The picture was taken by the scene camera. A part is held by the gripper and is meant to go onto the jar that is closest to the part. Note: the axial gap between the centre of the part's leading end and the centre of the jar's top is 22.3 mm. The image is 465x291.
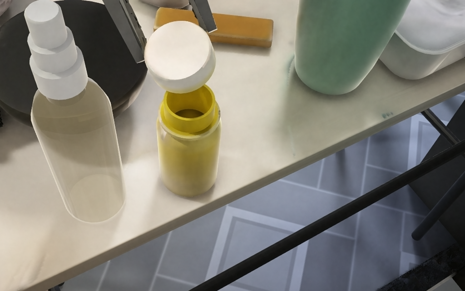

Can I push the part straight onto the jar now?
Not yet. Tilt the part's back end 11.5° to the right and 15.7° further from the camera, pivoting on its leading end. Shift the part 3.1 mm to the right and 3.8 mm nearer to the camera. Then slide it straight on.
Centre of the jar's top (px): [189, 99]
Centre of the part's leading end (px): [183, 63]
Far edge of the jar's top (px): [189, 79]
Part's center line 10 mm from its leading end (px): [178, 53]
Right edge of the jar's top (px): [215, 99]
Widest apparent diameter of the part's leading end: 67 px
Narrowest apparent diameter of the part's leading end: 59 px
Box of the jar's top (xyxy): [163, 79, 215, 120]
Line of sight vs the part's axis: 28.7°
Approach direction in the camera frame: [-0.07, 0.55, 0.83]
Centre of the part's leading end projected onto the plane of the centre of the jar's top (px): [183, 93]
